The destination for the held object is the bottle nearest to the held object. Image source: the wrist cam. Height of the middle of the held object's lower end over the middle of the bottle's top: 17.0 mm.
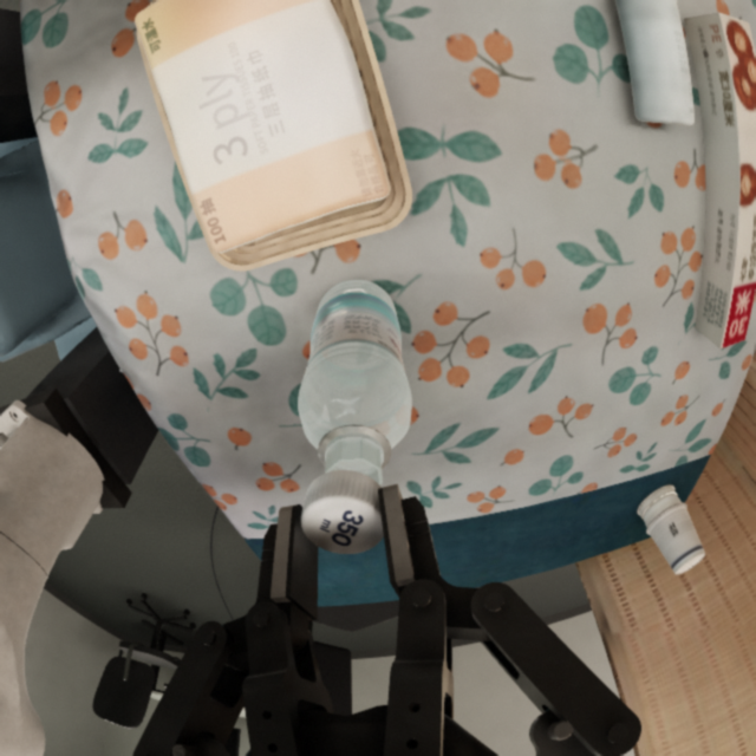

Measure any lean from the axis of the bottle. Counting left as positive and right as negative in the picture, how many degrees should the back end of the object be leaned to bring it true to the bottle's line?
-3.5°
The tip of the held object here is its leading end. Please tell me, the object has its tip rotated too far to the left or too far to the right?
Too far to the right.
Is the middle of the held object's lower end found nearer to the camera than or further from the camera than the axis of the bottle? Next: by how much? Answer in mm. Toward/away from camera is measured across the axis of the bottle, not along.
nearer, 6.5 mm
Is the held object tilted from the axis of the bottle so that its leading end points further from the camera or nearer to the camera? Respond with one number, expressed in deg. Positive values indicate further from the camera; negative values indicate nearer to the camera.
9.8
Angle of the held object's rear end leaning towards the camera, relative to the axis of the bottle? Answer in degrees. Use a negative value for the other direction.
9.8
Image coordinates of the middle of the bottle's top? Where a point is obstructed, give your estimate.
[354, 477]
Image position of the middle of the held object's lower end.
[346, 500]
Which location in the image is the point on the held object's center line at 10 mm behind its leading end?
[343, 519]
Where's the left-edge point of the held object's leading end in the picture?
[306, 497]
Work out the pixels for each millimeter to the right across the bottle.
2.4
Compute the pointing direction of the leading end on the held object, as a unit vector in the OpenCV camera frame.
[0.01, -0.41, 0.91]
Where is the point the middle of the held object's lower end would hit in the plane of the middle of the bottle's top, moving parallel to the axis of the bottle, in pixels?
[346, 467]
